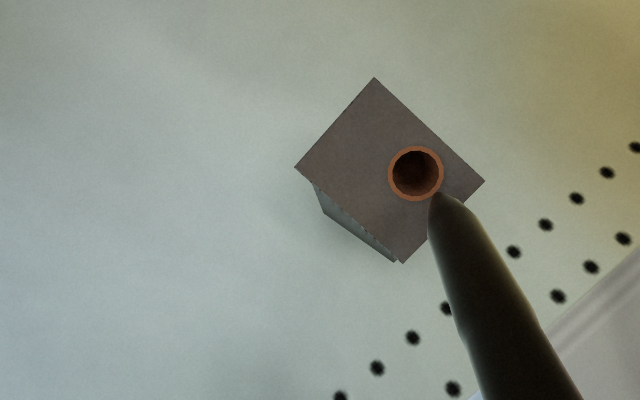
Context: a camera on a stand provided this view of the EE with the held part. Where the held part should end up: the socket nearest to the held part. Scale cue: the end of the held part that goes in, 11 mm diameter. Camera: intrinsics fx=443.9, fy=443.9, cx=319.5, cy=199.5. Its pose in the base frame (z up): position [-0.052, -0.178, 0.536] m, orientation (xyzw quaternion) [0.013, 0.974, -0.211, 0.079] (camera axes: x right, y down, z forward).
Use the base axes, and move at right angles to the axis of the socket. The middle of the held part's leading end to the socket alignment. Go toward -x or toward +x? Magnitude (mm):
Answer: +x, 3 mm
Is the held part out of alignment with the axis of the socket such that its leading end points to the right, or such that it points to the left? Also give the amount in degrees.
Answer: right, 1 deg
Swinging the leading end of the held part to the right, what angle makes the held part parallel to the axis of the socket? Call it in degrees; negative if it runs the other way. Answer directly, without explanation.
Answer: -1
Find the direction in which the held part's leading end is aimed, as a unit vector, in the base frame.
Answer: [0.05, -0.74, -0.67]
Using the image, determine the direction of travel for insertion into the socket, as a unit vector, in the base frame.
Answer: [0.09, -0.58, -0.81]
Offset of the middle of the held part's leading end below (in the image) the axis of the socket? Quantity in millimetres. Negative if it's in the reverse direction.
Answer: 4
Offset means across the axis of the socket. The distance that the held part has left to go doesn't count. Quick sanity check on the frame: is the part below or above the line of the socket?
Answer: Below
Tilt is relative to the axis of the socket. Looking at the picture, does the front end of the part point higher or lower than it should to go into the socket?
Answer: higher
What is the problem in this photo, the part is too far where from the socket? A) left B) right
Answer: B
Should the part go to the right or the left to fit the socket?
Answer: It should go to the left.
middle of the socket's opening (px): [415, 173]
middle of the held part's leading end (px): [438, 197]
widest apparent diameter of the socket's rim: 47 px
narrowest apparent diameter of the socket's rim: 45 px
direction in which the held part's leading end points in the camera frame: [0.06, -0.39, 0.92]
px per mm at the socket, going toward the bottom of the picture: 3.5
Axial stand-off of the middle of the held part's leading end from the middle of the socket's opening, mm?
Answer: Can't tell exactly when looking along the axis: about 10 to 24 mm. A look from the side would help.
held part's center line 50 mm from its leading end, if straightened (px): [516, 265]
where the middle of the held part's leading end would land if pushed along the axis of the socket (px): [425, 186]
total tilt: 12 deg
